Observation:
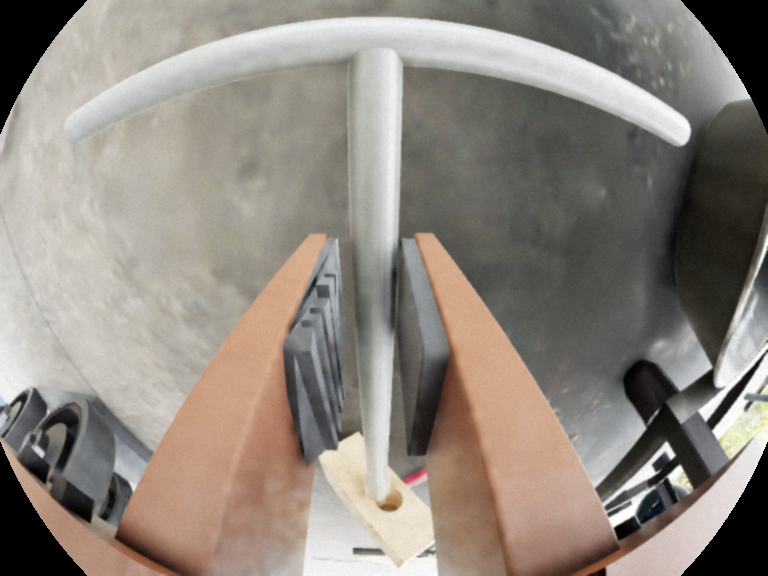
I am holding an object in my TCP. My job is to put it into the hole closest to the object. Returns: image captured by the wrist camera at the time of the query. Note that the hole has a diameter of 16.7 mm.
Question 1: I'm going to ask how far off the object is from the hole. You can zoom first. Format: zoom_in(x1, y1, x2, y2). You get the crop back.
zoom_in(340, 430, 440, 530)
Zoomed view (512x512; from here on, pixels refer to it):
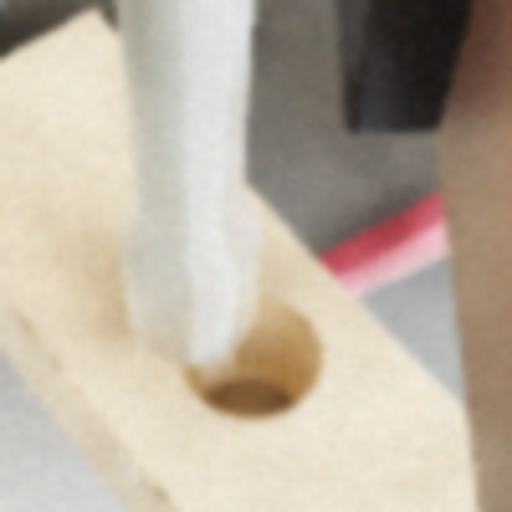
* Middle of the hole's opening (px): (251, 356)
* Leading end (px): (190, 310)
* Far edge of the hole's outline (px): (251, 294)
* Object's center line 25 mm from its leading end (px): (189, 240)
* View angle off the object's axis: 18 deg
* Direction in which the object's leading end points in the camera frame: [-0.01, 0.86, 0.52]
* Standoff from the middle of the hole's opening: 4.7 mm
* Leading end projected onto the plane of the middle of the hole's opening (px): (191, 322)
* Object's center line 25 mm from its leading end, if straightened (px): (187, 232)
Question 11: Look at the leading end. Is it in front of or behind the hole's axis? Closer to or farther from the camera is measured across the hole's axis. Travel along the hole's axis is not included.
Behind
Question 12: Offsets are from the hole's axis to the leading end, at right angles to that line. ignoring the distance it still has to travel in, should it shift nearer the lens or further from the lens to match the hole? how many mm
nearer the lens, 4.5 mm
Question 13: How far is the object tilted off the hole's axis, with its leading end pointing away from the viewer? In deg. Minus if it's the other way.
2
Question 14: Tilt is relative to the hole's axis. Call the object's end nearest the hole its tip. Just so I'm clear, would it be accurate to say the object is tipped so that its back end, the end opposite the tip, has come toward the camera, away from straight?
Yes
